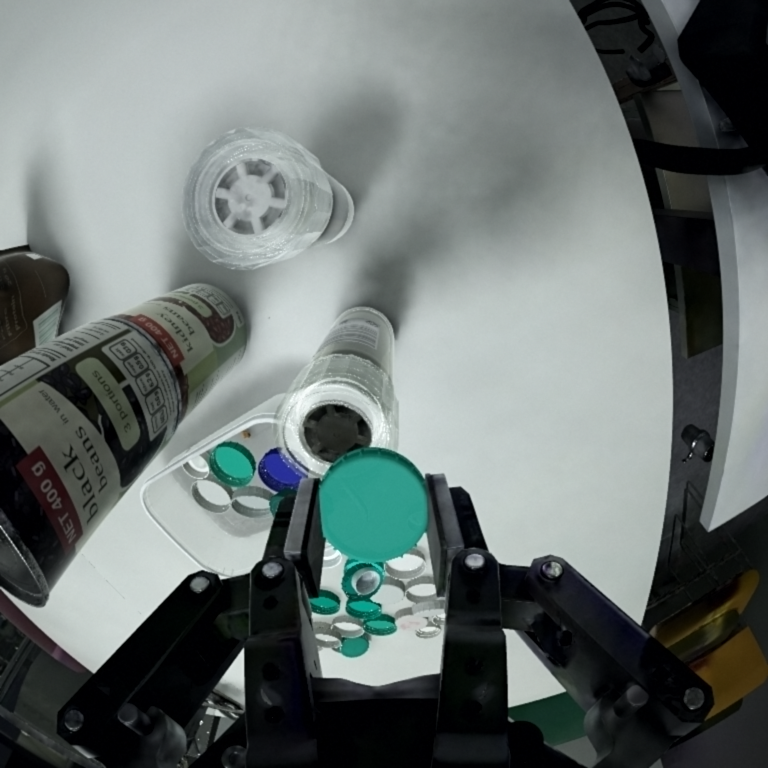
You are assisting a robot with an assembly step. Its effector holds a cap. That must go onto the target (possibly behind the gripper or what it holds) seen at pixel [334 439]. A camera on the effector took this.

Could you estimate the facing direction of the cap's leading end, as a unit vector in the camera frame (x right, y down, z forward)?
[-0.01, 0.08, 1.00]

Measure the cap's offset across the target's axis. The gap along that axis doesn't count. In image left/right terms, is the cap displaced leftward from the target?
No

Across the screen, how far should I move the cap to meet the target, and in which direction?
17.6 mm to the left

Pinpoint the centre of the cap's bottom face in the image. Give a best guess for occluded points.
[373, 503]

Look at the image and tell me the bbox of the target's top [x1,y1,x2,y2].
[272, 380, 399, 489]

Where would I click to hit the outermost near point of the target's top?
[341, 380]

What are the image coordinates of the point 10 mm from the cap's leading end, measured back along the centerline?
[372, 510]

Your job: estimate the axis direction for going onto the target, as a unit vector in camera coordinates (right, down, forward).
[0.03, -0.40, 0.92]

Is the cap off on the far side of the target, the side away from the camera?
Yes

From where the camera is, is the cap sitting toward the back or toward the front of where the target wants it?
back

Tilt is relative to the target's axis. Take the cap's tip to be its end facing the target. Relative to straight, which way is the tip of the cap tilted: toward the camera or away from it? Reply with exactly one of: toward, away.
away

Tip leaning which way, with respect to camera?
Away from the camera.

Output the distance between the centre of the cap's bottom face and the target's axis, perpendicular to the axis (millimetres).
23.8 mm
